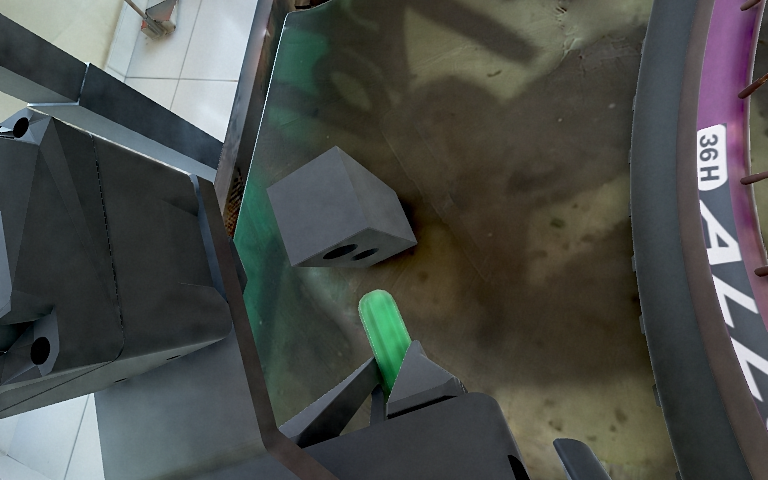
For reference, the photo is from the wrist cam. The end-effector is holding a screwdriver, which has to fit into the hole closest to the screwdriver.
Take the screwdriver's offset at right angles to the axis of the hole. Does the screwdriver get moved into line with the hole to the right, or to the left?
left
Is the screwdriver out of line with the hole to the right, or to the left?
right
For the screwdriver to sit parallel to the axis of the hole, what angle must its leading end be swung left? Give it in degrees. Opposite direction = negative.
0
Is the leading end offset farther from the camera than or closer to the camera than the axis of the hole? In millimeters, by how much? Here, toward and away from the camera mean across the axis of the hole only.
Unclear from this view: probably between 14.0 mm closer and 3.0 mm closer. A closer look or another angle would help.
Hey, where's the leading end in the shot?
(370,291)
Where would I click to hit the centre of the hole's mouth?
(340,251)
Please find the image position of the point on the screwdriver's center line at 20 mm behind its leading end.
(385,328)
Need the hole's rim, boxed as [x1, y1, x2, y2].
[322, 244, 358, 259]
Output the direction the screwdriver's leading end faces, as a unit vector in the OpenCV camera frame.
[-0.38, -0.89, 0.25]
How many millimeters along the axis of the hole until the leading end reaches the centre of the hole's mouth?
27.2 mm
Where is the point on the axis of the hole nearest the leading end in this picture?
(357,298)
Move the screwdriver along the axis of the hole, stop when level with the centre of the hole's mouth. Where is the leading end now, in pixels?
(352,244)
